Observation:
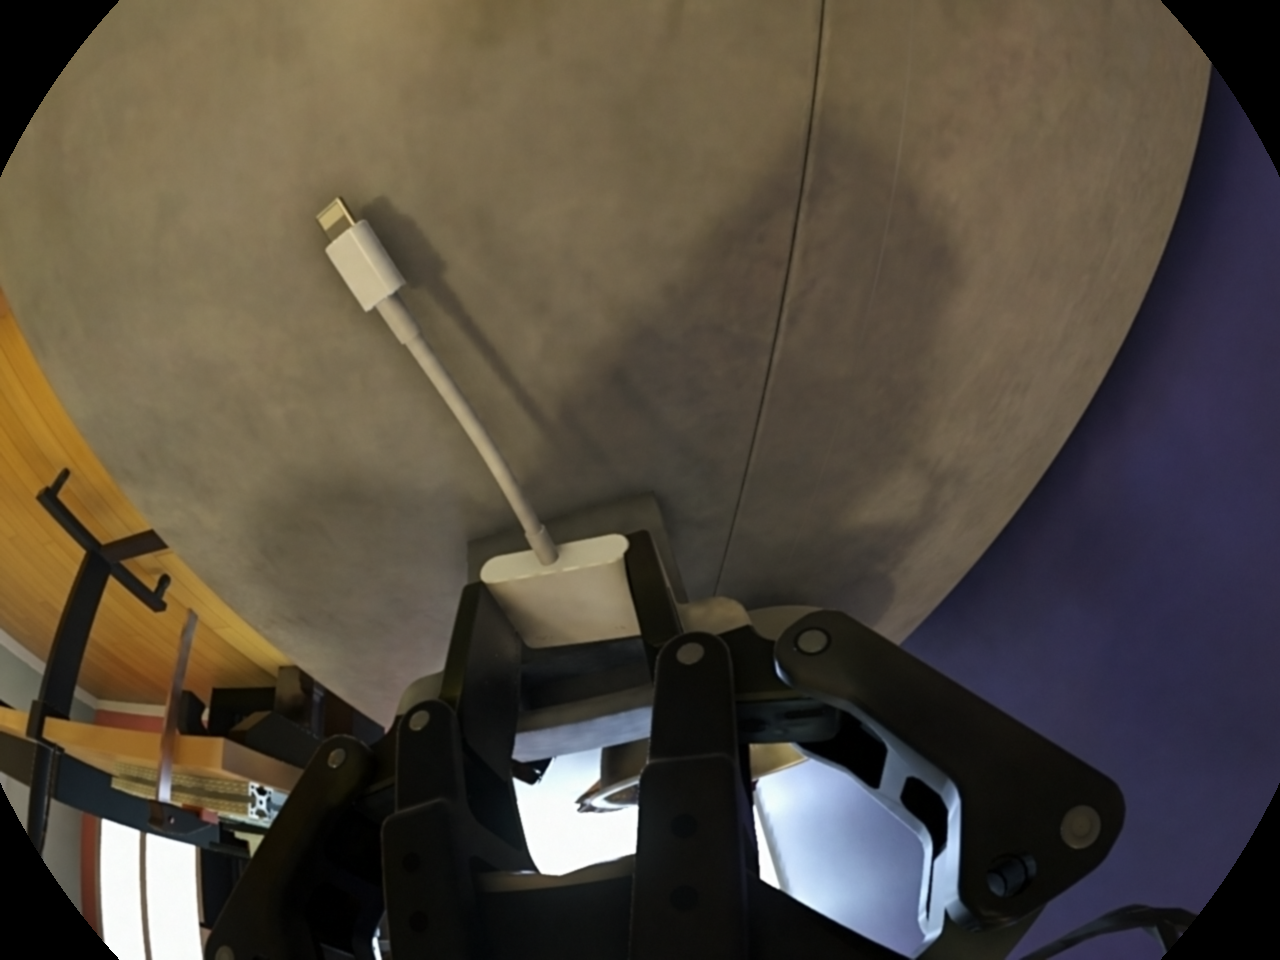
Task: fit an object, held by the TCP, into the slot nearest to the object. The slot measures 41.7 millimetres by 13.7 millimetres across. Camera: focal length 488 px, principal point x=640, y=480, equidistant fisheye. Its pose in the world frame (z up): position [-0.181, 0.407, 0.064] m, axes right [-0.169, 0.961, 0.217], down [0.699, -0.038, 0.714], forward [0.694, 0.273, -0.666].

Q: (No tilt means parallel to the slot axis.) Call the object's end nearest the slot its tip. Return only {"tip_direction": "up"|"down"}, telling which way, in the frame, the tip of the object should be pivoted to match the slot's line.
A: {"tip_direction": "up"}
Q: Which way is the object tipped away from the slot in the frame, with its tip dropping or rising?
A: dropping
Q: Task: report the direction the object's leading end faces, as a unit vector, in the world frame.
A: [0.89, 0.39, 0.24]
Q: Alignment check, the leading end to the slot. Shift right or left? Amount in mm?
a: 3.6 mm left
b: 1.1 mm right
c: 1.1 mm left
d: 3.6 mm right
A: a
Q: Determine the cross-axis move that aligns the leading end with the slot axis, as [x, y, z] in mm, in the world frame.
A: [2.0, -5.6, 10.1]
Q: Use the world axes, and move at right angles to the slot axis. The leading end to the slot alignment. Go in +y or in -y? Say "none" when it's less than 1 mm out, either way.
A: -y
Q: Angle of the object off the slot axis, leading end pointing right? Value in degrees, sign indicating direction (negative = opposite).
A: 7
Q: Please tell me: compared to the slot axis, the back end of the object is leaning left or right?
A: left
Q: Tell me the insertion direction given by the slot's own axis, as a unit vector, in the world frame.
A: [0.94, 0.33, 0.00]
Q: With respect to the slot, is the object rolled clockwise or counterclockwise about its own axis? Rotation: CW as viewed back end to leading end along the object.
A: clockwise
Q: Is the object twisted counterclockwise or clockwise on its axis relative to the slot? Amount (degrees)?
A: clockwise, 11°
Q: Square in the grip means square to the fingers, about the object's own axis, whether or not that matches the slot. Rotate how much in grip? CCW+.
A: +11°
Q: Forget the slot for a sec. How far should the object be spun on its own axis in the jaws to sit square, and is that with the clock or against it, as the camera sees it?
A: 11 degrees against the clock
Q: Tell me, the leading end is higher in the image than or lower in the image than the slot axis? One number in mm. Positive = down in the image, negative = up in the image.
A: -11.1
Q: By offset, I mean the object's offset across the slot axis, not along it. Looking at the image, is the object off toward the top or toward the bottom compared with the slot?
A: It's off toward the top of the image.
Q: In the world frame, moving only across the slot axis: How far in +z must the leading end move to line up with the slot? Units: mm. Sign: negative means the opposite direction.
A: 10.1
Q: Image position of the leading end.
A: x=589, y=630
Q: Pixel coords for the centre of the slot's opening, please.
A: x=579, y=675
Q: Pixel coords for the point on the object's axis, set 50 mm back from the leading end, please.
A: x=505, y=484
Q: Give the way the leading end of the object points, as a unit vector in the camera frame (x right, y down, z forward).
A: [0.28, 0.78, 0.57]
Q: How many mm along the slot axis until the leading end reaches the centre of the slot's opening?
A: 4.9 mm
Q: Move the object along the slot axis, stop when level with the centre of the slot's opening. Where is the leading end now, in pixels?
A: x=594, y=637
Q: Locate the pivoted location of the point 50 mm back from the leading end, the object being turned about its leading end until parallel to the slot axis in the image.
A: x=523, y=520
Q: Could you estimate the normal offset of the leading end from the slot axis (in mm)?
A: 11.7 mm
